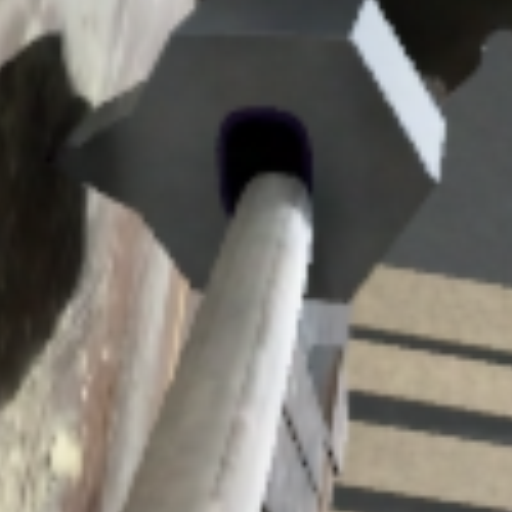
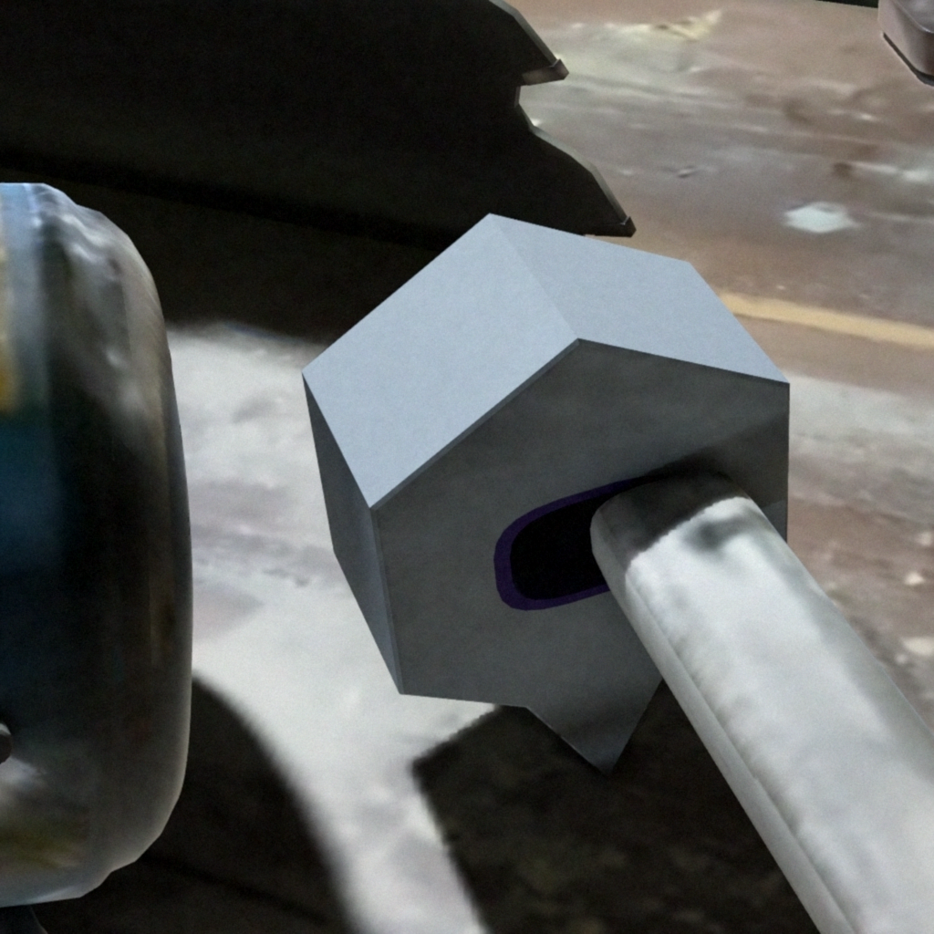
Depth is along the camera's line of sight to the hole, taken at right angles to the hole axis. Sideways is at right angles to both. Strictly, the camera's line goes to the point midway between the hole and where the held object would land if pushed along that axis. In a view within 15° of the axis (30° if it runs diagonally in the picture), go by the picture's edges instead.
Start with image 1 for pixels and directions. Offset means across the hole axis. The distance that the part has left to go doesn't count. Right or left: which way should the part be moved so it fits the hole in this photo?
left
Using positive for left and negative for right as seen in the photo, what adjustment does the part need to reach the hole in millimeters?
+7.5 mm
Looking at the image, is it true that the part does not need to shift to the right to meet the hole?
Yes
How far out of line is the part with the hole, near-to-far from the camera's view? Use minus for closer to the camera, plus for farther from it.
+9.1 mm
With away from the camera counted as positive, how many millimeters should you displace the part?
-9.1 mm
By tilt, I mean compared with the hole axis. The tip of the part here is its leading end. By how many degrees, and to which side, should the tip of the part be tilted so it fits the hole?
3° to the right
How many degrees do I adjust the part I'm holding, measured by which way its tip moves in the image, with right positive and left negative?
3°
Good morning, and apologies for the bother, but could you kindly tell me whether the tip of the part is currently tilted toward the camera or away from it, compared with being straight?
Away
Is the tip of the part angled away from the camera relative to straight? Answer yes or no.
yes
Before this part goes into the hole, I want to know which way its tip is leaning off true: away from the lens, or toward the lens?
Away from the lens
